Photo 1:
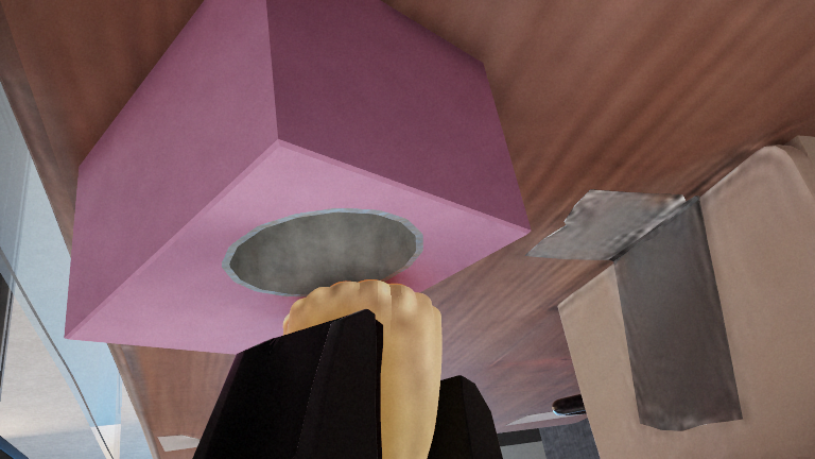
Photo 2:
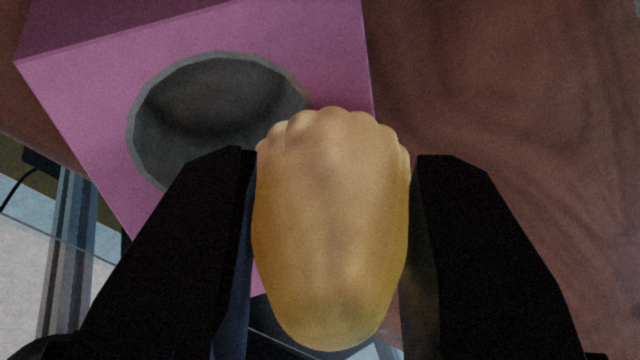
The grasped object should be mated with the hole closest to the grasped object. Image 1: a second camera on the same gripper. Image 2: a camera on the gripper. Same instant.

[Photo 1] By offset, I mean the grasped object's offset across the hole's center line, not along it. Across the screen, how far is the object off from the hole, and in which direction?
5.4 mm to the right
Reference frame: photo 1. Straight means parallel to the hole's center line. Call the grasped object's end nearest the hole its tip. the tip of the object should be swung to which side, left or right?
left
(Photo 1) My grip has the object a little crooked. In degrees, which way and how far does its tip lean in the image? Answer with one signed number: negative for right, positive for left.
-6°
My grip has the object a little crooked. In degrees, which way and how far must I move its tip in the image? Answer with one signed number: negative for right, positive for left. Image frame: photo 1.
6°
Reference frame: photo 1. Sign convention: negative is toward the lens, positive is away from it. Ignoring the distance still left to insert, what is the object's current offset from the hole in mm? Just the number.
19.8
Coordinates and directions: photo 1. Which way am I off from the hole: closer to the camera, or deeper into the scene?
Deeper into the scene.
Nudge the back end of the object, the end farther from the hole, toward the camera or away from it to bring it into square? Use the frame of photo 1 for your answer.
Away from it
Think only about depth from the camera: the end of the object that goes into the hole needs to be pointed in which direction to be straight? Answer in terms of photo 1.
Toward the camera
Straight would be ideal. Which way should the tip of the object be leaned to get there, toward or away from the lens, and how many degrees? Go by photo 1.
Toward the lens, 14°
